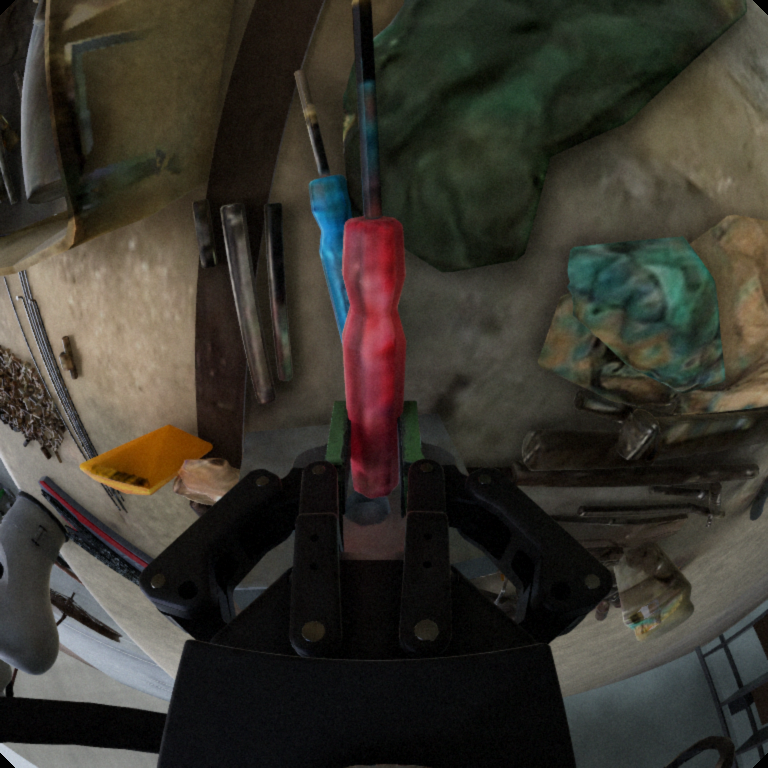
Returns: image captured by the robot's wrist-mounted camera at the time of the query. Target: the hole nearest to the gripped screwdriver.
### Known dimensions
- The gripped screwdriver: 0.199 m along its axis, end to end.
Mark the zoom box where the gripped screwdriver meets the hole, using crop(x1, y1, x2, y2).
crop(270, 350, 500, 580)
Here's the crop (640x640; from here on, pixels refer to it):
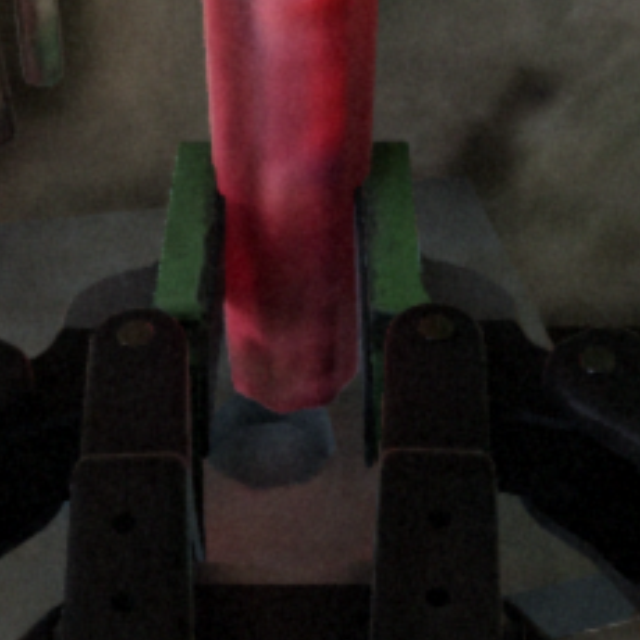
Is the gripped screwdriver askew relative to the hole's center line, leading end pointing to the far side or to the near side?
far side
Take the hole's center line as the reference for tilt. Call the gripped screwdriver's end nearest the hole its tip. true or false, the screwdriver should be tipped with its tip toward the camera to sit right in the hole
true
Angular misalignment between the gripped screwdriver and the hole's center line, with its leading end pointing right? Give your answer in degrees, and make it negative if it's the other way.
0.8
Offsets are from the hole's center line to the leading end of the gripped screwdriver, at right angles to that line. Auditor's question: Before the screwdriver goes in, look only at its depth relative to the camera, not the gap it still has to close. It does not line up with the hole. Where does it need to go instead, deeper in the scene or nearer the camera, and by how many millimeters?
Nearer the camera, 3.4 mm
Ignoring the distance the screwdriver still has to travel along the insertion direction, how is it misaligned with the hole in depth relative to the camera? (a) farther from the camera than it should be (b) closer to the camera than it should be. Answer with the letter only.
a
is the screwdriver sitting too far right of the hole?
yes
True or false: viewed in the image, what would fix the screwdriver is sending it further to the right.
False
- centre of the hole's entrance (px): (269, 436)
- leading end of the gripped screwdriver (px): (293, 369)
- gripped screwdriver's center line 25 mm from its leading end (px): (290, 271)
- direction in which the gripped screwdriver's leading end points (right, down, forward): [0.00, 0.82, 0.57]
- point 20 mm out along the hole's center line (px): (266, 365)
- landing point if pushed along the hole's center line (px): (293, 422)
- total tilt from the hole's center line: 3.1°
